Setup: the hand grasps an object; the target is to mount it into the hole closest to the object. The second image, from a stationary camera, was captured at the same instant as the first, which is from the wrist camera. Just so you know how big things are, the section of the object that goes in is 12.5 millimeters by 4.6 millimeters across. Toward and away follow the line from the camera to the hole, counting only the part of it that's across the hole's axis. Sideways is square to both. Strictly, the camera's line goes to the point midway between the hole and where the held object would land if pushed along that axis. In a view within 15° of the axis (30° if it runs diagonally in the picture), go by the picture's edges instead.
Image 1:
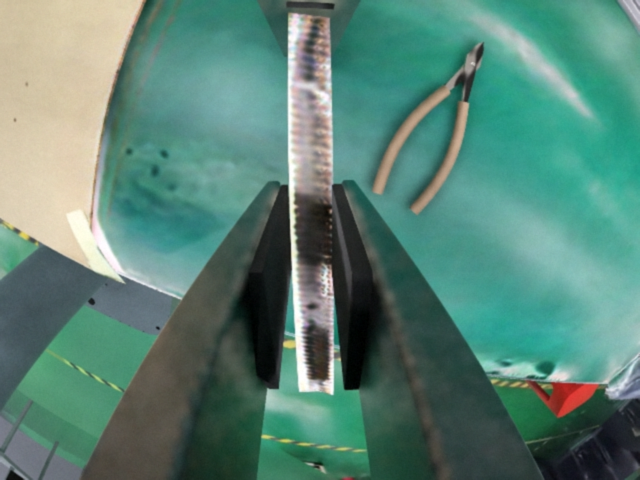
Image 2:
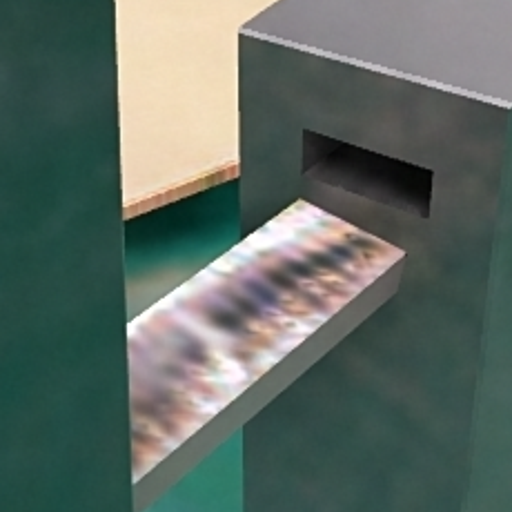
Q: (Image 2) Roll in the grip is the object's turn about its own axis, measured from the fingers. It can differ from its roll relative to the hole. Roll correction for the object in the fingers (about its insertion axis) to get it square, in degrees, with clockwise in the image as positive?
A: -6°

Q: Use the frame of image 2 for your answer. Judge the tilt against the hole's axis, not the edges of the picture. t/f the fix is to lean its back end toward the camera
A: false

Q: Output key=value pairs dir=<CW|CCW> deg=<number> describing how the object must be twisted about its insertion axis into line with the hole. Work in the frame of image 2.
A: dir=CCW deg=5

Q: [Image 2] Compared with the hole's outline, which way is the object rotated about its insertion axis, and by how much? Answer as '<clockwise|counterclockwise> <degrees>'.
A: clockwise 5

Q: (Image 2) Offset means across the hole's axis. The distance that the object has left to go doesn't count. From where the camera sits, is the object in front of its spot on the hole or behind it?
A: behind

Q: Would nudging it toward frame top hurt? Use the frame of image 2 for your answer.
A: No
